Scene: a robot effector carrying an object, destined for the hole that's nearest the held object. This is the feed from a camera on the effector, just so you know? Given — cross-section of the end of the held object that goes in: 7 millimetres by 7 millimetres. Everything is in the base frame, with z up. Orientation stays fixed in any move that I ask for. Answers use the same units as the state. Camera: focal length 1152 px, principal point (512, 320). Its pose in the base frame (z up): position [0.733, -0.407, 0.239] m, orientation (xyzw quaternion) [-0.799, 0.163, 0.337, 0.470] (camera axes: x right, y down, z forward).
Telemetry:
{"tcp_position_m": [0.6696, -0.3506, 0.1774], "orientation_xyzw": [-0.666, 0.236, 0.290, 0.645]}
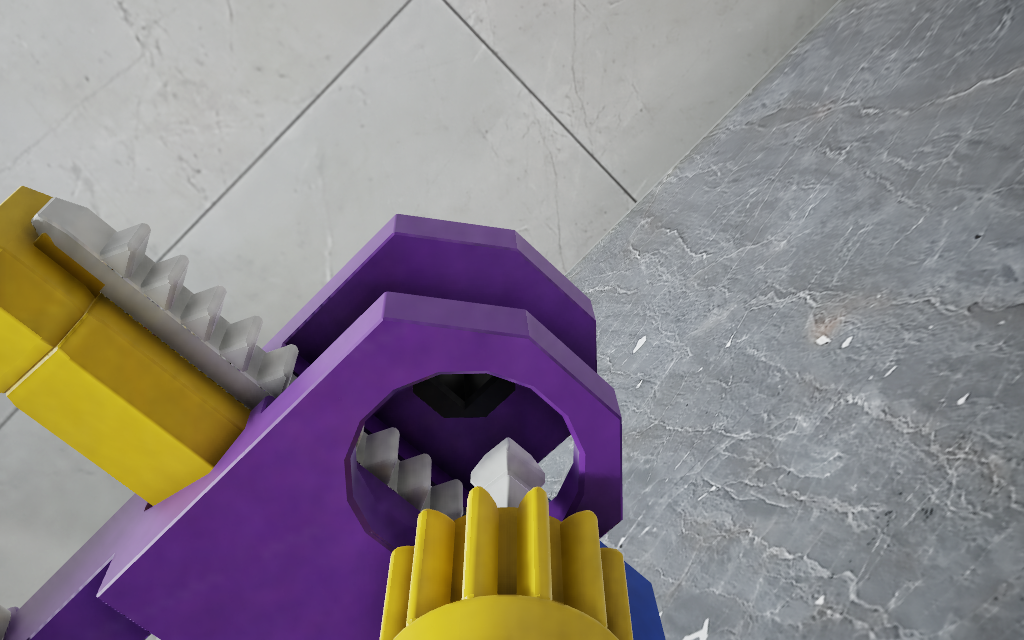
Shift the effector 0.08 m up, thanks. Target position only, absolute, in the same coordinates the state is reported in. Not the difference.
[0.6696, -0.3506, 0.2574]

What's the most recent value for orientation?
[-0.666, 0.236, 0.290, 0.645]
